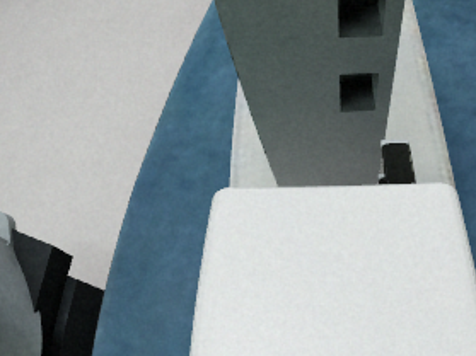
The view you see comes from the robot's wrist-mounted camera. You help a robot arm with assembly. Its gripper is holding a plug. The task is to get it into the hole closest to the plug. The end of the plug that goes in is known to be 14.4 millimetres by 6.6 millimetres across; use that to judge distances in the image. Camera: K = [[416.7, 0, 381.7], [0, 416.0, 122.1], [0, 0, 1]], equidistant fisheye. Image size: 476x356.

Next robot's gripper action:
Swing the plug's back end 13° further from the camera, pivoting on its leading end. Move the plug 7 mm to the left and 8 mm further from the camera. Then guide it straight in.

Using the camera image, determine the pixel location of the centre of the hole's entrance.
(358, 93)

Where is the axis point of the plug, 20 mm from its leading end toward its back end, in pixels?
(401, 229)

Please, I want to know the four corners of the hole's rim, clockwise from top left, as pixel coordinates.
(339, 74), (378, 72), (375, 110), (340, 112)

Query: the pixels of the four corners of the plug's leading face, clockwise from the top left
(380, 138), (409, 137), (403, 175), (377, 176)

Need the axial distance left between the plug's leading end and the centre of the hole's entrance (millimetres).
26

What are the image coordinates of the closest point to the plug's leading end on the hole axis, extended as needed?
(366, 174)

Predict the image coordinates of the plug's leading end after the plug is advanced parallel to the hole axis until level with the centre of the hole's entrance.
(381, 74)

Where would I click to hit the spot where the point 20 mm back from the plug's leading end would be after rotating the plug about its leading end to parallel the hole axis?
(402, 236)
